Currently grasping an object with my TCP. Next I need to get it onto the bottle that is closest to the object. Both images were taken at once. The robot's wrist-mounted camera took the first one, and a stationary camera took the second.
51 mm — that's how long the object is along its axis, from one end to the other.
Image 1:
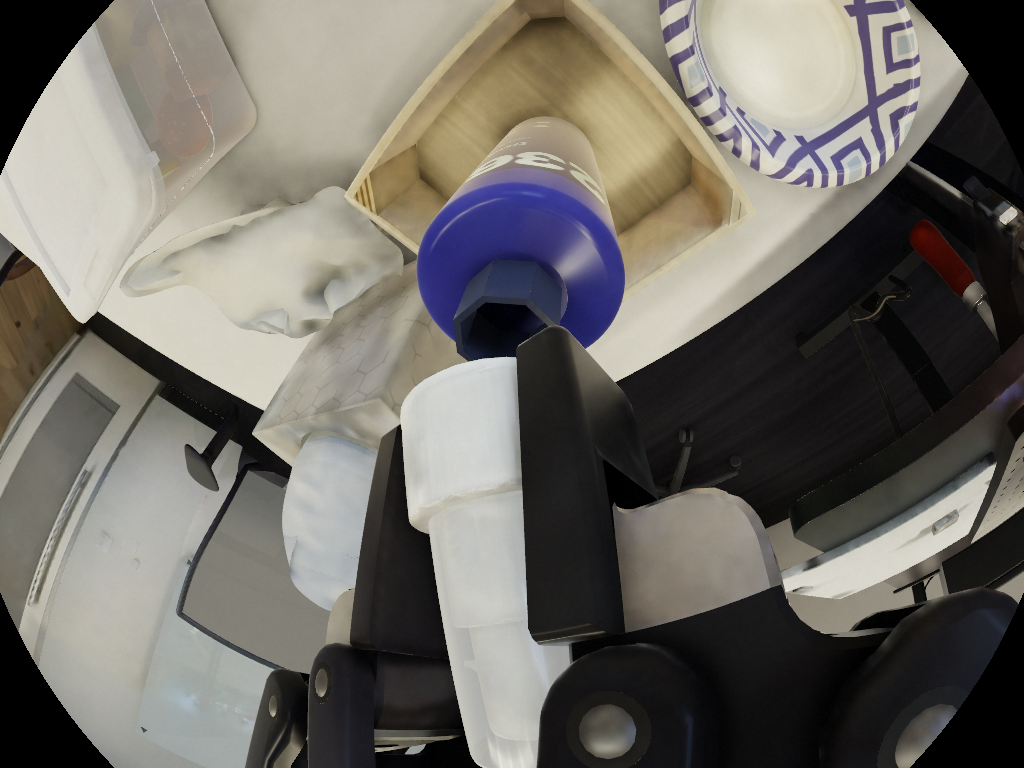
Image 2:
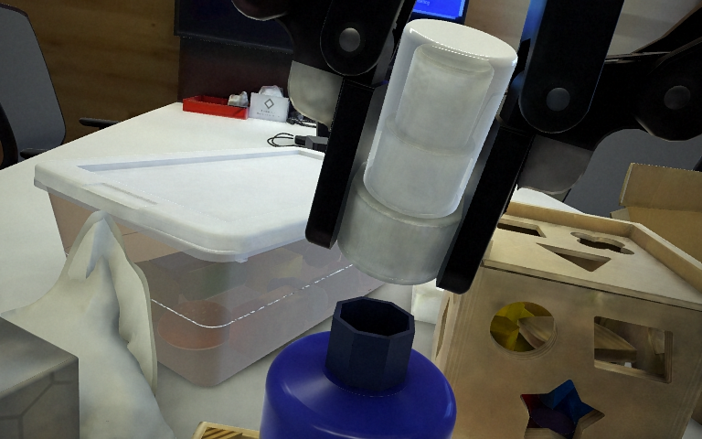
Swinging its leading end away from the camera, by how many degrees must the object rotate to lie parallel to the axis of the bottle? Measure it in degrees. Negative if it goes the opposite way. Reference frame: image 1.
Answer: 7
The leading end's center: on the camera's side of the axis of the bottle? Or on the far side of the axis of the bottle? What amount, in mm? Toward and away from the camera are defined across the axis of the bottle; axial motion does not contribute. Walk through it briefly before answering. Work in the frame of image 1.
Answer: Image 1: leading end at (487, 410), bottle at (505, 341)
Image 2: leading end at (391, 245), bottle at (374, 316)
Let g be the gap along the axis, d the offset away from image 1's camera, and s the offset to the right in image 1
s ≈ -0.5 mm
In image 1 it looks 11.4 mm out along the axis: 0.66 g + 0.75 d = 11.4
In image 2 it looks 17.7 mm out along the axis: 0.89 g - 0.27 d - 0.36 s = 17.7
Solving: g = 19.2 mm, d = -1.7 mm
Answer: 1.7 mm to the camera's side
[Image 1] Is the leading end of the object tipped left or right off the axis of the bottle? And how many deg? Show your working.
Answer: Leading end at (487, 410)
30 mm back along its center line: (524, 603)
If it were straight, that would be at (448, 600)
The difference has a component of 78.9 px right
At about 7.94 px/mm, that's 78.9 / 7.94 = 9.9 mm
Its rear end leans asin(9.9 / 30) = 19° that way, so its leading end points left
Answer: 19° left
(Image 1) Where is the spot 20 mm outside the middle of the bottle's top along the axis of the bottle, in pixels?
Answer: (488, 421)
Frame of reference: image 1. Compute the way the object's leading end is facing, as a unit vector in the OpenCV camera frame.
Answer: [-0.19, -0.82, 0.54]
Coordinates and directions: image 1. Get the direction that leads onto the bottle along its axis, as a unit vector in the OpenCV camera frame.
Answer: [0.13, -0.72, 0.68]
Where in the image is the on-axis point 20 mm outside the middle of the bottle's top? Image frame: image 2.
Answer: (387, 242)
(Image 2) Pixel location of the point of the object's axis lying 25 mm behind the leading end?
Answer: (421, 158)
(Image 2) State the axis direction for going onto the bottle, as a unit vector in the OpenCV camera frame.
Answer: [-0.15, 0.95, 0.28]
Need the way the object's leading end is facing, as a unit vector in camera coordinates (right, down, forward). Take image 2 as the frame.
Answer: [-0.21, 0.78, 0.59]
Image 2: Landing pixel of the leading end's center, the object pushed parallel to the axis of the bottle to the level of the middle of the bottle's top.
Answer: (378, 314)
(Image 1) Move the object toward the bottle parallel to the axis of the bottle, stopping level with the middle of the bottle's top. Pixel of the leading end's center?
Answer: (504, 334)
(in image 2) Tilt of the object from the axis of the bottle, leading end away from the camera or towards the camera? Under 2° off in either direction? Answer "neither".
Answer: away
